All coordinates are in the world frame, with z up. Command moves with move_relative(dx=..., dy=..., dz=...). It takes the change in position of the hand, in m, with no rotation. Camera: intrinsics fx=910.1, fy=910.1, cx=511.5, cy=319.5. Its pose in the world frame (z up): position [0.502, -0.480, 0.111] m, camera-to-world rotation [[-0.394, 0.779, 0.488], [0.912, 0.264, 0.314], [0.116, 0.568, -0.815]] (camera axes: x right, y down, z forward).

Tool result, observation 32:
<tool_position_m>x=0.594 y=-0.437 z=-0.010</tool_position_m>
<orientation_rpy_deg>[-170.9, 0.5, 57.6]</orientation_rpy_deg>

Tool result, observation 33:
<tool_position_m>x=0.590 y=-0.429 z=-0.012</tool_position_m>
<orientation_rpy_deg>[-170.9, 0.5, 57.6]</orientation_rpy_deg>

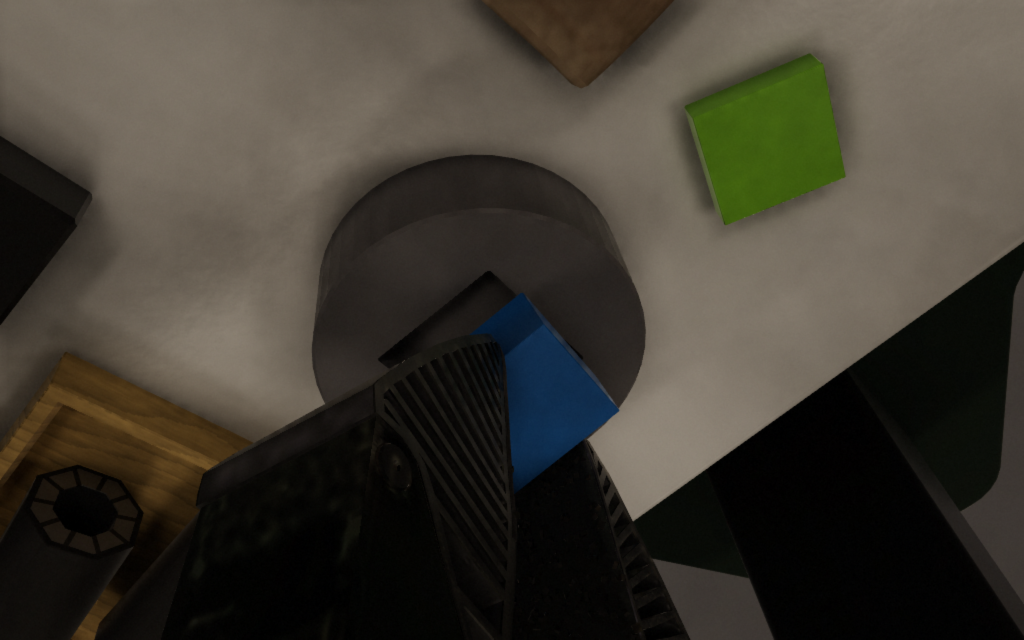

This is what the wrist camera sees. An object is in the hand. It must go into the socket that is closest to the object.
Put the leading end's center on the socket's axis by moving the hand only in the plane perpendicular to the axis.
move_relative(dx=0.002, dy=-0.003, dz=0.000)
